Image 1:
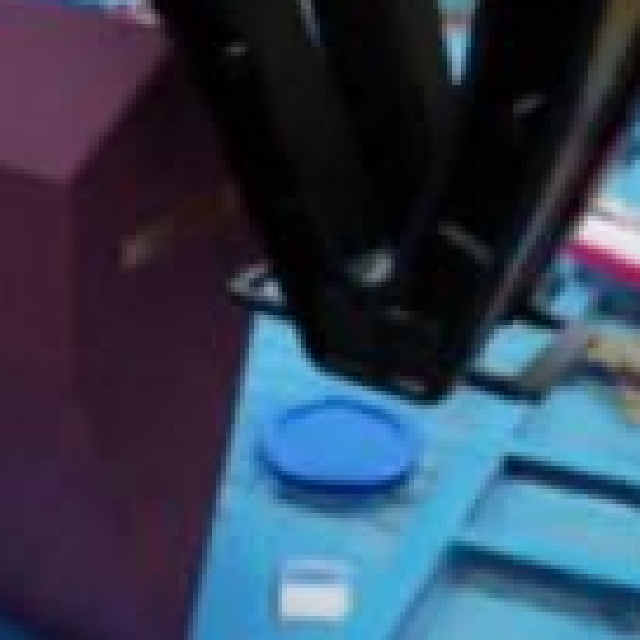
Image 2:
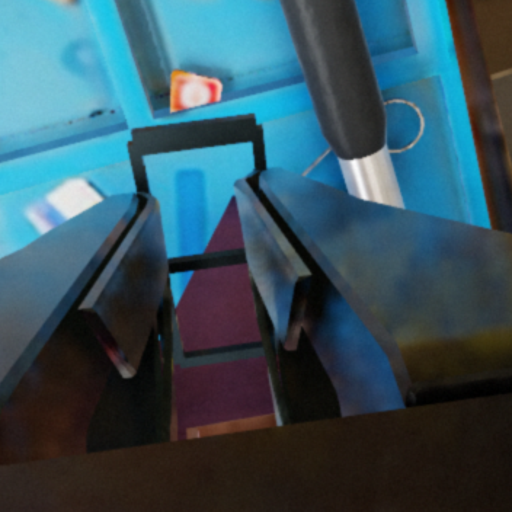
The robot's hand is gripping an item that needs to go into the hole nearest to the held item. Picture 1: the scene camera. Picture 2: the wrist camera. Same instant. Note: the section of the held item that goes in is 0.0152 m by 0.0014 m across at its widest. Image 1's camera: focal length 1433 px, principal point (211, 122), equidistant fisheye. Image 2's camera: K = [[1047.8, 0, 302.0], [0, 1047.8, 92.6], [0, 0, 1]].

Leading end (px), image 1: (263, 268)
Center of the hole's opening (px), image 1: (181, 224)
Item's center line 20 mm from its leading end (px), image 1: (443, 326)
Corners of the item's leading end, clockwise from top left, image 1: (222, 286), (301, 239), (300, 251), (222, 299)
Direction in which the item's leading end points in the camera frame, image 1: [-0.82, -0.22, 0.53]
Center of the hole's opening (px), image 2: (261, 423)
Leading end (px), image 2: (230, 358)
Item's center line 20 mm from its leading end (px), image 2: (209, 220)
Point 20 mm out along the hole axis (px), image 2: (239, 290)
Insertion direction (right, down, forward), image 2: [0.11, 0.92, 0.37]
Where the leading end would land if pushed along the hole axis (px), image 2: (238, 409)
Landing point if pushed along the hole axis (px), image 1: (196, 247)
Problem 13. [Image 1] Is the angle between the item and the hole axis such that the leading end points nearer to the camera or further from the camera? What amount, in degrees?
Further, 0.7 degrees
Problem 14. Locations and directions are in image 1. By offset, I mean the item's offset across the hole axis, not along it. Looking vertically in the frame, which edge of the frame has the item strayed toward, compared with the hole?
The bottom edge
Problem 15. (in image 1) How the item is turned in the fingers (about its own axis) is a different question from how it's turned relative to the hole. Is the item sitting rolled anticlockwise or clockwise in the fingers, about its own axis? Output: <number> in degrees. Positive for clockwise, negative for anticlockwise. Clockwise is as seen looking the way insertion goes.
1.0
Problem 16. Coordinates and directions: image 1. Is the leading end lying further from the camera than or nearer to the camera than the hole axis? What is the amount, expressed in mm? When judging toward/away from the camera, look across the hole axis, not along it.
Further, 4.1 mm
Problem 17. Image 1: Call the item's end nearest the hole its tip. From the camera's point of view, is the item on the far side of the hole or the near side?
The far side
